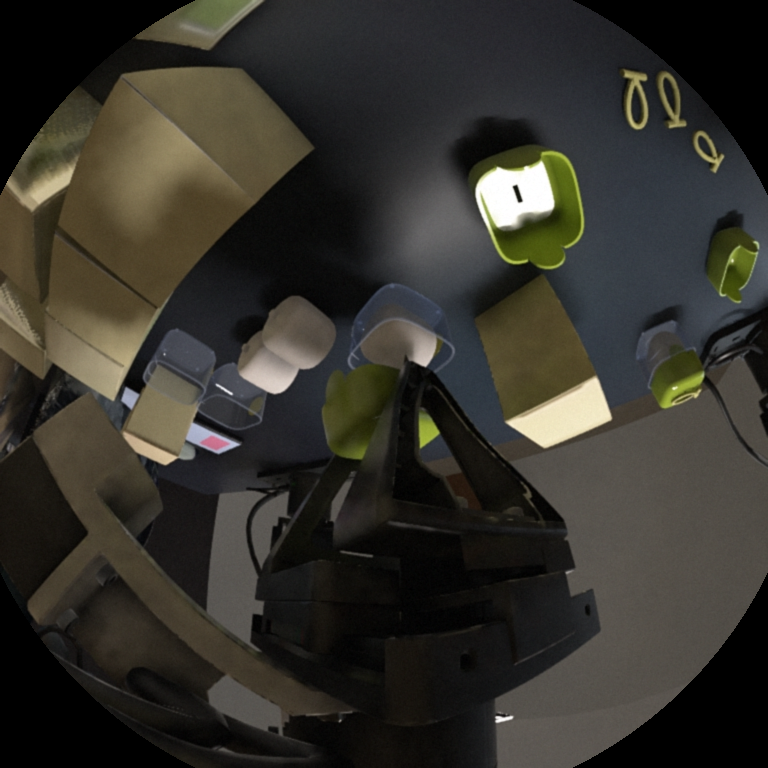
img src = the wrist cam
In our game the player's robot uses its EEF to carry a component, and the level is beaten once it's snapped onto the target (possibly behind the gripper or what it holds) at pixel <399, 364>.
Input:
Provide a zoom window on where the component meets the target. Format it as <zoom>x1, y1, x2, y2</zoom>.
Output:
<zoom>310, 300, 470, 460</zoom>
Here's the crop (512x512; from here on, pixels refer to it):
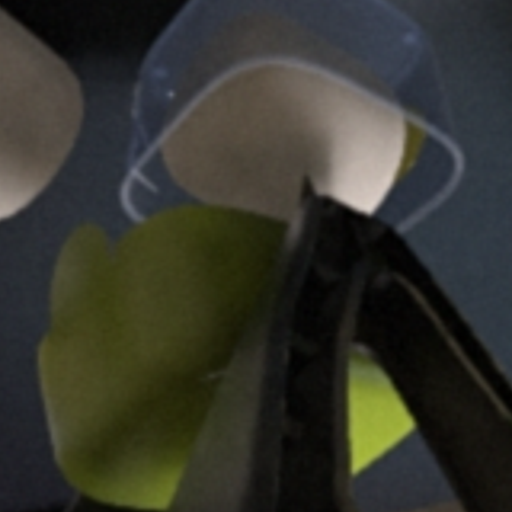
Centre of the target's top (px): (285, 206)
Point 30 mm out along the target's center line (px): (291, 375)
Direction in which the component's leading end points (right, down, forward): [-0.20, -0.77, 0.60]
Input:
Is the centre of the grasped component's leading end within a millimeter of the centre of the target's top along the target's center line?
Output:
No
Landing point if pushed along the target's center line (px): (211, 194)
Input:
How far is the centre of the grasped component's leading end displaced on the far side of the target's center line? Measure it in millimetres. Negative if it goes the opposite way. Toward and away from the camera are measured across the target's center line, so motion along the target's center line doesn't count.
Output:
-3.3
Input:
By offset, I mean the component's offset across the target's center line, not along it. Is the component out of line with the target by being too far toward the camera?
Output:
Yes
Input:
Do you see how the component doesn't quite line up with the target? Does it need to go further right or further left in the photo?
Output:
It needs to go further right.
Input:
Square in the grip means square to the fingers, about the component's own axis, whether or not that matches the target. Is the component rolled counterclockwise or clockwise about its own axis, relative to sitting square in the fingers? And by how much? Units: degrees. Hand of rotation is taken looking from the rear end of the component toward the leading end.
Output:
1° clockwise
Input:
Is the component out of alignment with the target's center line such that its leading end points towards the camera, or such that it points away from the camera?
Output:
Away
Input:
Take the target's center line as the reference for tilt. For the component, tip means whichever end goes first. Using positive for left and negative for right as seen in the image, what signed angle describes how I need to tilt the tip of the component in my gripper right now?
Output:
-12°
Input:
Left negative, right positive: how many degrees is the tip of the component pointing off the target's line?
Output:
-12°
